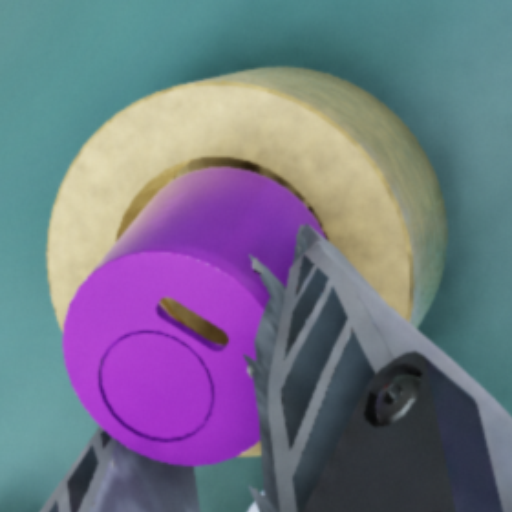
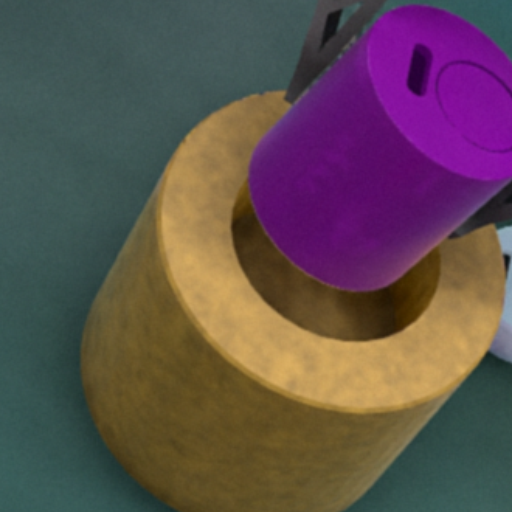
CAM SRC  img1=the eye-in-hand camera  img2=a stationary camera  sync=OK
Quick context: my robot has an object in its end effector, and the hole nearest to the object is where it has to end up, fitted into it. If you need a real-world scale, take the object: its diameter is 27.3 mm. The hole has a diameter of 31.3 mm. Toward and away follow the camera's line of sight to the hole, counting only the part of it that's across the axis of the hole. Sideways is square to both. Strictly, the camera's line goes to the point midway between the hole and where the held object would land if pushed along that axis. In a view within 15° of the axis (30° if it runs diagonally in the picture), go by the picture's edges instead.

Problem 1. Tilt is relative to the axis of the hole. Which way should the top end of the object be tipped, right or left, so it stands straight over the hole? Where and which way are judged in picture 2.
It should be tipped left.
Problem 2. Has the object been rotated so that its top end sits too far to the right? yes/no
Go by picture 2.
yes
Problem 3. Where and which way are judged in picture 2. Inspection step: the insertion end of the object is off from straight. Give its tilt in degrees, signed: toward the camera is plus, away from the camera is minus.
9°
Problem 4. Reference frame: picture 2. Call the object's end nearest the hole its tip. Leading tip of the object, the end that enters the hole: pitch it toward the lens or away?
Away
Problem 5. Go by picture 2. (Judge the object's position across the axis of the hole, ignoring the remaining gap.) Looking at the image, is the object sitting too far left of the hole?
Yes
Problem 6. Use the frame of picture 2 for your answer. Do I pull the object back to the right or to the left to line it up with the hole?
right
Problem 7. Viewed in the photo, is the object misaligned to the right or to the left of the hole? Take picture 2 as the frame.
Left
